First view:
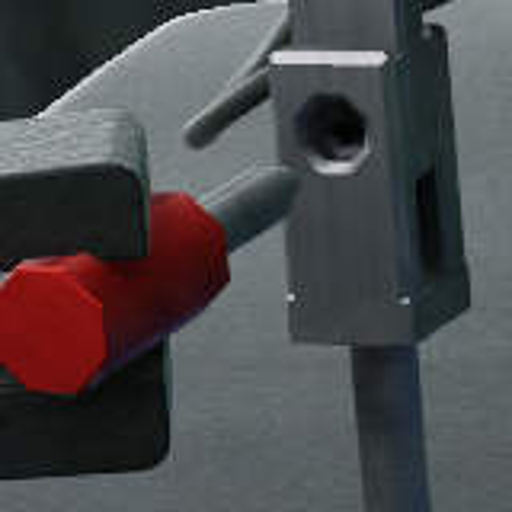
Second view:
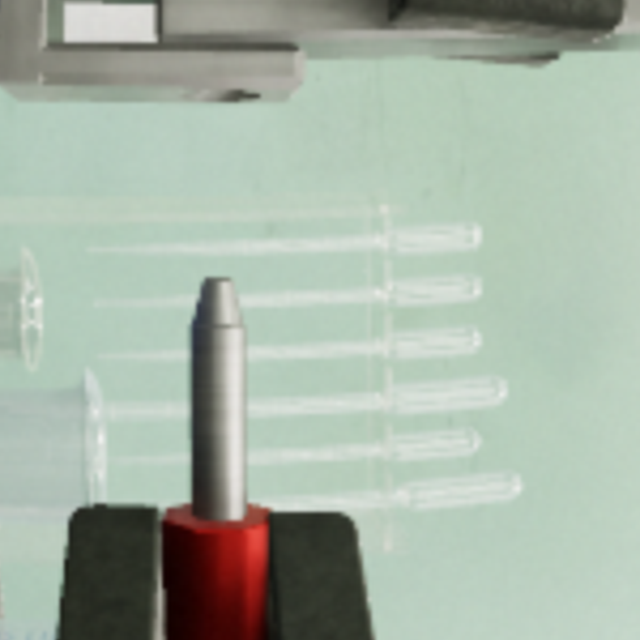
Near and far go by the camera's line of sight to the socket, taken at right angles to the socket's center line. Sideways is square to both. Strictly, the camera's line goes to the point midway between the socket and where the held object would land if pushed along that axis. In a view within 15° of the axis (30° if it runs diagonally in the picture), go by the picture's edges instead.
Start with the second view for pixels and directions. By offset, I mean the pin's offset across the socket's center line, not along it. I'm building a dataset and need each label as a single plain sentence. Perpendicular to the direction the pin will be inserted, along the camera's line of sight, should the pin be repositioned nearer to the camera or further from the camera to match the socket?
It should be repositioned nearer to the camera.

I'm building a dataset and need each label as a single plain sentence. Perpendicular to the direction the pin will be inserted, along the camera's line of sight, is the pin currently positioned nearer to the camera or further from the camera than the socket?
It is positioned further from the camera.

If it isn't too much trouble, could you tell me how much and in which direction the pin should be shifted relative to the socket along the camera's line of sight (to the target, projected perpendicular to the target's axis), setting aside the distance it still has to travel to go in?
3.2 mm toward the camera
